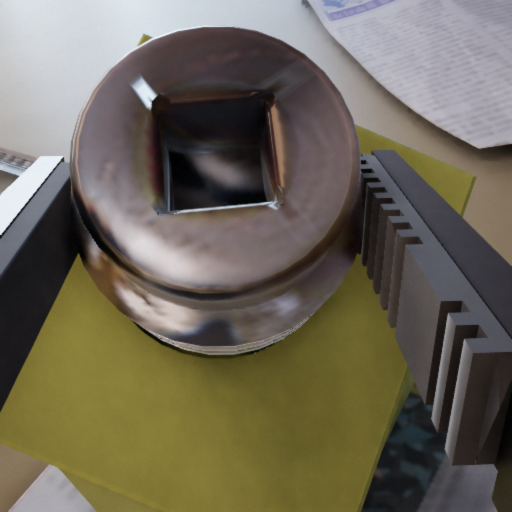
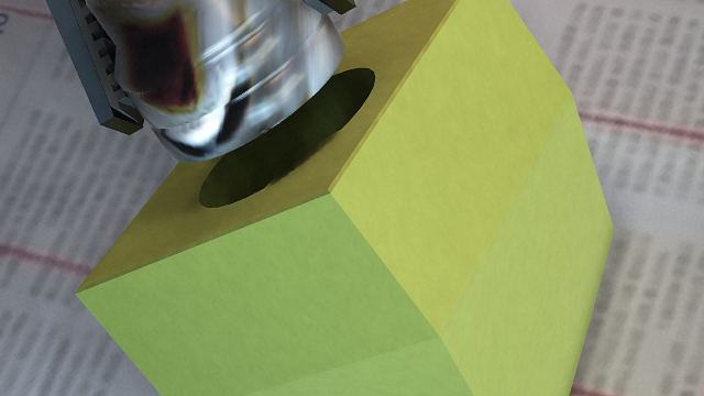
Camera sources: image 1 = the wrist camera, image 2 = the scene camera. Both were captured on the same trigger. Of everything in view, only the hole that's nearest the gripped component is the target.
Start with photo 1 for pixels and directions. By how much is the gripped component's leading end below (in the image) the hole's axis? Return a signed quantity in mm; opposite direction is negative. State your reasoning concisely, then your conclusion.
Leading end at [222, 233], hole at [219, 240]
Gap along the axis ≈ 9.3 mm
Pushed straight in, it lands at [220, 244]
Its miss has a component of 4.0 px toward the bottom of the picture
Scale that way ≈ 5.04 px/mm
Offset = 4.0 / 5.04 = 0.8 mm
Answer: 0.8
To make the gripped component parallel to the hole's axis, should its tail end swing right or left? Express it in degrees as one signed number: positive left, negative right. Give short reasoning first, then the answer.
Leading end at [222, 233]
30 mm back along its center line: [217, 175]
If it were straight, that would be at [231, 181]
The difference has a component of 14.0 px left
At about 7.68 px/mm, that's 14.0 / 7.68 = 1.8 mm
Its tail end leans asin(1.8 / 30) = 3° that way, so its leading end points right
Answer: -3
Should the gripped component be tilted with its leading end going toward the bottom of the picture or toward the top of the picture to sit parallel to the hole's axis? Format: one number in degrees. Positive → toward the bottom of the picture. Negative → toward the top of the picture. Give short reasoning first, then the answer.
Leading end at [222, 233]
30 mm back along its center line: [217, 175]
If it were straight, that would be at [231, 181]
The difference has a component of 5.7 px toward the top of the picture
At about 7.34 px/mm, that's 5.7 / 7.34 = 0.8 mm
Its tail end leans asin(0.8 / 30) = 2° that way, so its leading end points toward the bottom of the picture
Answer: -2
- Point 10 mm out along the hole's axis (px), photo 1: [221, 228]
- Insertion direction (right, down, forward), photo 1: [-0.10, 0.19, 0.98]
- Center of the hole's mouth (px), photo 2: [285, 136]
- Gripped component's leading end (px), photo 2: [259, 100]
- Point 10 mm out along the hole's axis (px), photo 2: [257, 99]
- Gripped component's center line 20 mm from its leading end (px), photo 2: [205, 21]
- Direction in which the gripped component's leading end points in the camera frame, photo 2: [0.52, 0.77, 0.36]
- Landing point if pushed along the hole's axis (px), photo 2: [285, 135]
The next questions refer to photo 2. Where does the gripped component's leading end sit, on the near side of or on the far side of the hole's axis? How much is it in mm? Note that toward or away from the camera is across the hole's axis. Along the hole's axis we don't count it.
Far side, 0.8 mm
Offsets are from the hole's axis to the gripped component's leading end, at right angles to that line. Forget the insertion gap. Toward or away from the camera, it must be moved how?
Toward the camera
